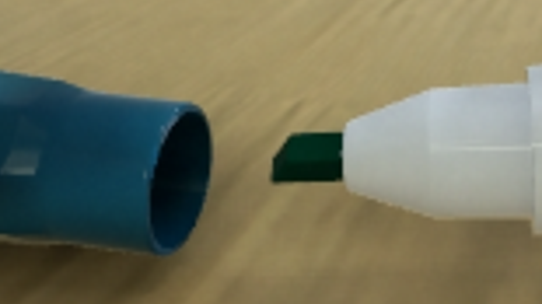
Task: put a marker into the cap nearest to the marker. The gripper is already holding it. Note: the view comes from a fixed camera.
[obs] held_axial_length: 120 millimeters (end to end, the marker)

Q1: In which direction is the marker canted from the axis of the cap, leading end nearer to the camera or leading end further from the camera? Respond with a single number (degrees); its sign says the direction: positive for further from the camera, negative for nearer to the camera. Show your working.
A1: If it were straight, the marker would be seen about 72° from end-on
It's seen about 77° from end-on
Its back end leans 77 - 72 = 5° further from the camera, so its leading end points nearer to the camera
Answer: -5
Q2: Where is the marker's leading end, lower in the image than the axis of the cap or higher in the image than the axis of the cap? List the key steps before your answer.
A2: Leading end at (268,163), cap at (181,179)
Gap along the axis ≈ 8.4 mm
Pushed straight in, it lands at (181,153)
Its miss has a component of 25.8 px toward the top of the picture
Scale that way ≈ 10.73 px/mm
Offset = 25.8 / 10.73 = 2.4 mm
Answer: higher
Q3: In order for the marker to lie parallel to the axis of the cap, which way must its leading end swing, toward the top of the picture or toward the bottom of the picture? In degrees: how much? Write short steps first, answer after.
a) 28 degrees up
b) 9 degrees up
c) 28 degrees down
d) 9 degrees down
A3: Leading end at (268,163)
20 mm back along its center line: (481,155)
If it were straight, that would be at (478,189)
The difference has a component of 34.4 px toward the top of the picture
At about 10.81 px/mm, that's 34.4 / 10.81 = 3.2 mm
Its back end leans asin(3.2 / 20) = 9° that way, so its leading end points toward the bottom of the picture
Answer: b
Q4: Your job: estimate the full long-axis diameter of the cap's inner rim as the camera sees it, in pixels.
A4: 139 px
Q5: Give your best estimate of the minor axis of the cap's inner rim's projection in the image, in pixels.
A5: 55 px
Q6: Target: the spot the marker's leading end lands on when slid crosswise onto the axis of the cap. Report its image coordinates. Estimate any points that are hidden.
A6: (267,189)
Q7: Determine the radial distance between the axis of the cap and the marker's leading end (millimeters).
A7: 2.7 mm
